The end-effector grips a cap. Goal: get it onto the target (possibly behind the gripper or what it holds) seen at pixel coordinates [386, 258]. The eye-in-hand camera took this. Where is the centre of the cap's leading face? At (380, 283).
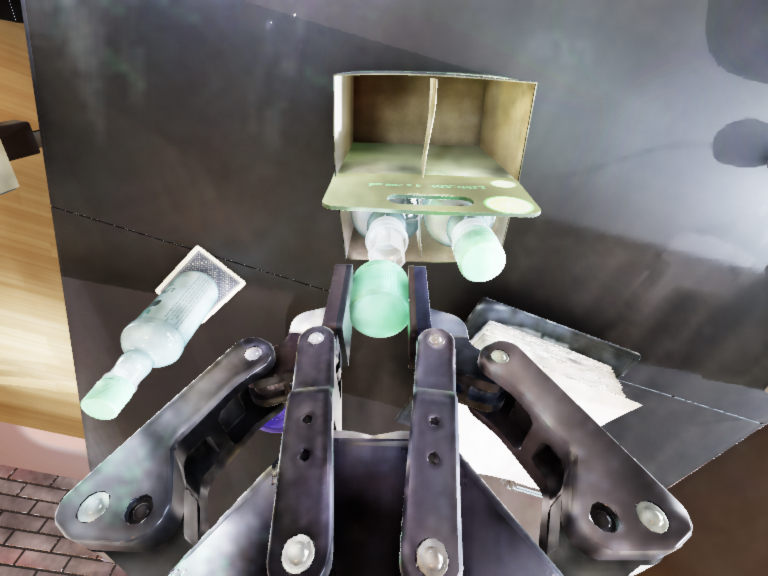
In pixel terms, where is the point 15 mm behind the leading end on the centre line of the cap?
(379, 304)

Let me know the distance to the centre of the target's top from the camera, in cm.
19.1 cm

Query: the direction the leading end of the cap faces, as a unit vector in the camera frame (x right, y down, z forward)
[0.01, -0.58, 0.81]

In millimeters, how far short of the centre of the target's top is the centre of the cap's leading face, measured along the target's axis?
35.2 mm

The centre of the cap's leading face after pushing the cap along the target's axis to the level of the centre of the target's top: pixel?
(381, 247)

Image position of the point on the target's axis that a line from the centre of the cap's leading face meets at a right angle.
(386, 295)

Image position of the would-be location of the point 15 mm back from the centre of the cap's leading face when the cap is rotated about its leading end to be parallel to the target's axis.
(379, 302)

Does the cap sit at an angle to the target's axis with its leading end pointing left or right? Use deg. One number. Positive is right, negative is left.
0

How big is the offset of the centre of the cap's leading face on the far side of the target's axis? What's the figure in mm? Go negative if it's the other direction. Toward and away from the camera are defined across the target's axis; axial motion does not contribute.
-6.5

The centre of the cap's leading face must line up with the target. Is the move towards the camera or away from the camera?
Away

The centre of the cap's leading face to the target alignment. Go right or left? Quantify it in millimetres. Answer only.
2.9 mm right
